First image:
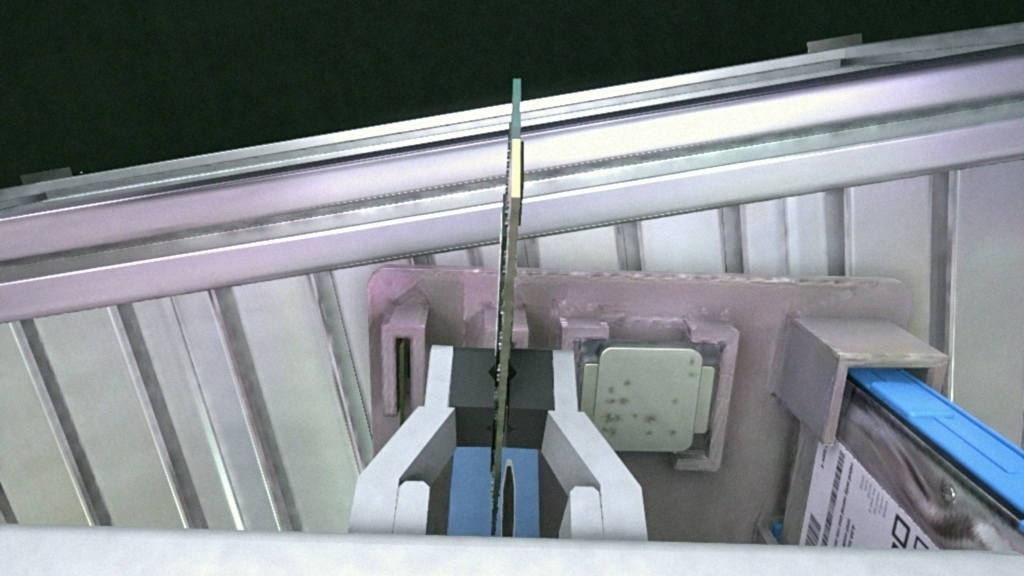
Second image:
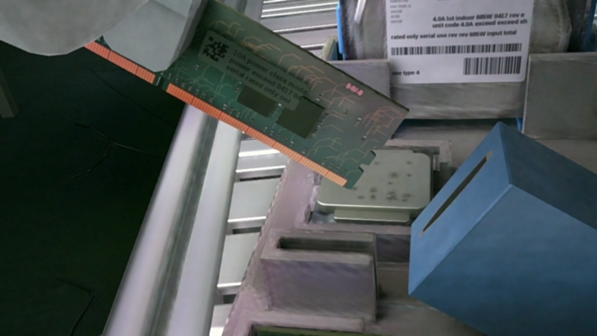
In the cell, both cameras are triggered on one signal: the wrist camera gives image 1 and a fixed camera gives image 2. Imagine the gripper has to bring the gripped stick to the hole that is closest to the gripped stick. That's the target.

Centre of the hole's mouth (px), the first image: (508, 508)
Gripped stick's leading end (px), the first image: (494, 486)
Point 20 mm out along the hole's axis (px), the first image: (510, 482)
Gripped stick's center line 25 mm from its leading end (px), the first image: (496, 449)
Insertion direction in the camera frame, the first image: [-0.04, 0.66, 0.75]
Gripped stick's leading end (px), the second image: (378, 152)
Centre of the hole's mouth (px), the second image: (452, 196)
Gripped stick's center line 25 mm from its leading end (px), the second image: (298, 107)
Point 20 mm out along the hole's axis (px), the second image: (393, 165)
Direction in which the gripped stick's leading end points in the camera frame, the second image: [0.87, 0.48, 0.11]
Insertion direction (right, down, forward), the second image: [0.88, 0.46, 0.10]
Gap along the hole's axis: 27 mm
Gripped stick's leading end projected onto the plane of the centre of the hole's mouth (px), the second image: (462, 196)
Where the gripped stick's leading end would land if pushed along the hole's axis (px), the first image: (493, 520)

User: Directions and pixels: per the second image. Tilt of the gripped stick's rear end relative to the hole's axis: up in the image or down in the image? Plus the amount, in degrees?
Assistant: 1.2° up

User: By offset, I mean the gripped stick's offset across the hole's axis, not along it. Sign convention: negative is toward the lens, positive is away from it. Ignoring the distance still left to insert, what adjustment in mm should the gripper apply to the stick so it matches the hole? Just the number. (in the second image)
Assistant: 7

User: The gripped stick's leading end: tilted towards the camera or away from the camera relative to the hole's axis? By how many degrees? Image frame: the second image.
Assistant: 0.1° away
